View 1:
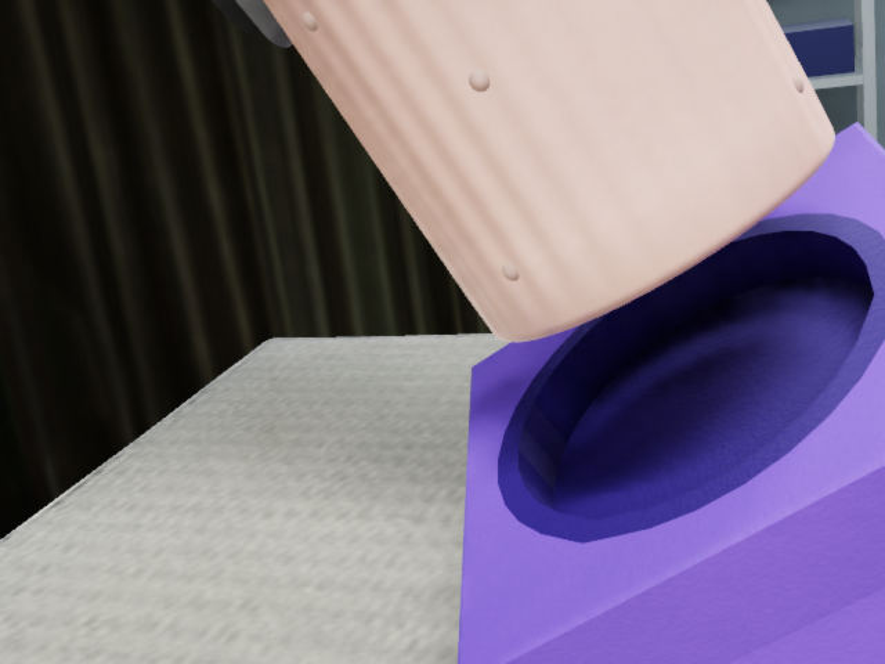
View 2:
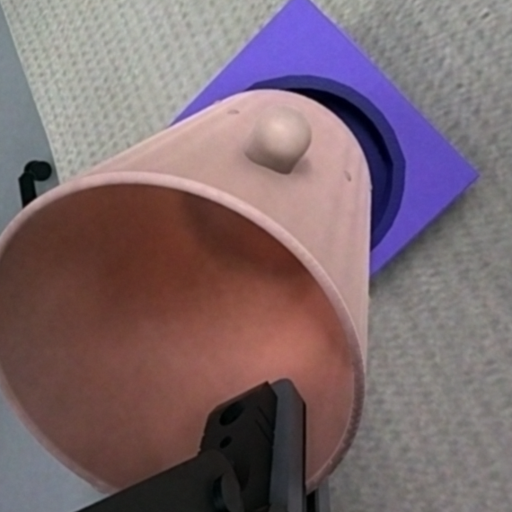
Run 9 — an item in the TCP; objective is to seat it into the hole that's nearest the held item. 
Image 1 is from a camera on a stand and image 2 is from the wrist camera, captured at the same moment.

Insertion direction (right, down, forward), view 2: [-0.01, -0.15, 0.99]
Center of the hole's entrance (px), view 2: (301, 179)
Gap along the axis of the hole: 23 mm
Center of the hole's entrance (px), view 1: (680, 364)
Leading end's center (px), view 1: (659, 238)
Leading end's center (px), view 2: (272, 184)
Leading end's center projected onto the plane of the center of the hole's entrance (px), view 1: (721, 324)
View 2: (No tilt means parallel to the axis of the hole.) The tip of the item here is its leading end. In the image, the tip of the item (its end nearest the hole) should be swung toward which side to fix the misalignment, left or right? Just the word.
left
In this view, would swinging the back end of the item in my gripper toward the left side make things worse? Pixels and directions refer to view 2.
Yes
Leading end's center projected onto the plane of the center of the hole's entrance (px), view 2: (275, 170)
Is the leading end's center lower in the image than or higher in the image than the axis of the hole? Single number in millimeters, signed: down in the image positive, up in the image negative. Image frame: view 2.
-4
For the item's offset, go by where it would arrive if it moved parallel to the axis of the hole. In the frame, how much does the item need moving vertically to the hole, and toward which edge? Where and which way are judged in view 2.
4 mm, toward the bottom edge
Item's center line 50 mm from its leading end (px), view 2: (233, 247)
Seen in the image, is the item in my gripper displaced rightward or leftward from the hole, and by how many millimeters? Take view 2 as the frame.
Leftward, 11 mm
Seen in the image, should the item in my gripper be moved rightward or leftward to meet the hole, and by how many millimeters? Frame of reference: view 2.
Rightward, 11 mm
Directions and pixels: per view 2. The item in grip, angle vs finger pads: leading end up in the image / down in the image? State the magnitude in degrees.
0 degrees
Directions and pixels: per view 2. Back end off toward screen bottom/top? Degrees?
Toward screen bottom, 7°
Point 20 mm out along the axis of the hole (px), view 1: (625, 291)
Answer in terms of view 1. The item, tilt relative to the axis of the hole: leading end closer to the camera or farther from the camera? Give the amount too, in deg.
Closer, 12 degrees
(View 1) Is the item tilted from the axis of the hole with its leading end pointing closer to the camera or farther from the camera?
Closer
